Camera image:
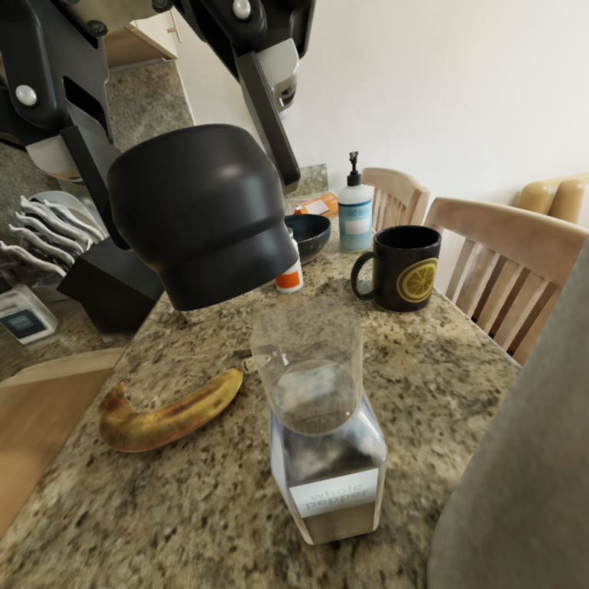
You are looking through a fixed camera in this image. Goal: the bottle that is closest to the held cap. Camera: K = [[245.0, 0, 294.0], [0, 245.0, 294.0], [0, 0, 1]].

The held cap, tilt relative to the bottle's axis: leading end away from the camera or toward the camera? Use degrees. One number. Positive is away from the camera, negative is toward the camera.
-15

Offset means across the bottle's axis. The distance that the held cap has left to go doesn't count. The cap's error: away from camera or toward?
Away from the camera.

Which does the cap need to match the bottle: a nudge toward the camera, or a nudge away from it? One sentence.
It needs a nudge toward the camera.

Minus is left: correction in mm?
20 mm

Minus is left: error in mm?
-20 mm

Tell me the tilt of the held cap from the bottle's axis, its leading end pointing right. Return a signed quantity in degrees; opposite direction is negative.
8

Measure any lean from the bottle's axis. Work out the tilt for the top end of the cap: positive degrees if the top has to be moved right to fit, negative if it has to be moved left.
+8°
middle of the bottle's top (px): (304, 328)
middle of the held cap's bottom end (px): (238, 278)
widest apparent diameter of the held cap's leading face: 135 px
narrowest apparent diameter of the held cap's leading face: 27 px
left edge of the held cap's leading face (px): (176, 302)
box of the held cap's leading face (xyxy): [173, 253, 299, 311]
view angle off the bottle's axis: 48°
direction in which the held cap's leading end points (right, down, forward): [0.33, 0.88, 0.33]
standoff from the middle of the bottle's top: 22 mm
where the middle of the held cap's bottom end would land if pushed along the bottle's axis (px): (253, 324)
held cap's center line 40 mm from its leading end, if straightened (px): (197, 155)
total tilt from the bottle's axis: 17°
